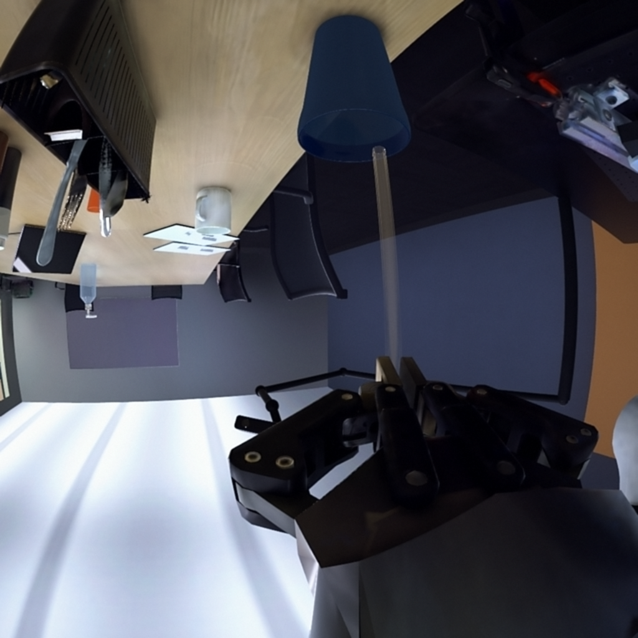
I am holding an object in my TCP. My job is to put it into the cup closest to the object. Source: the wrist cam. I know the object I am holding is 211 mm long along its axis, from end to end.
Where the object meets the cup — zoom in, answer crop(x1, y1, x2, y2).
crop(200, 0, 510, 310)
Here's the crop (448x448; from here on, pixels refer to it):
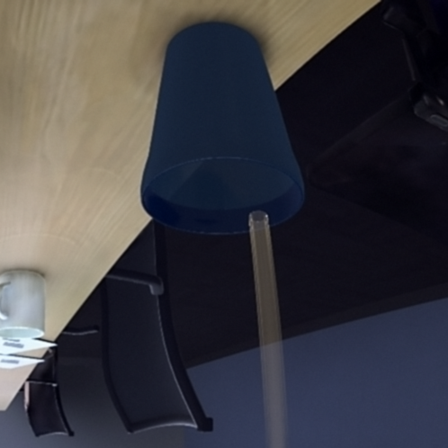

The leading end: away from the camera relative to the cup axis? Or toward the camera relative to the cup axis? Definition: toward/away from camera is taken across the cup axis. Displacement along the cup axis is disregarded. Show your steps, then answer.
Leading end at (258, 216), cup at (222, 201)
Gap along the axis ≈ 10.8 mm
Pushed straight in, it lands at (256, 198)
Its miss has a component of 1.6 px toward the camera
Scale that way ≈ 0.9 px/mm
Offset = 1.6 / 0.9 = 1.8 mm
Answer: Toward

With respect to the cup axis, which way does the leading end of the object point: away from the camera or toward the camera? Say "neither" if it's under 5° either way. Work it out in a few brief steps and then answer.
If it were straight, the object would be seen about 63° from end-on
It's seen about 46° from end-on
Its back end leans 63 - 46 = 17° toward the camera, so its leading end points away from the camera
Answer: Away
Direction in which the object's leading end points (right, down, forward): [0.02, -0.97, 0.23]
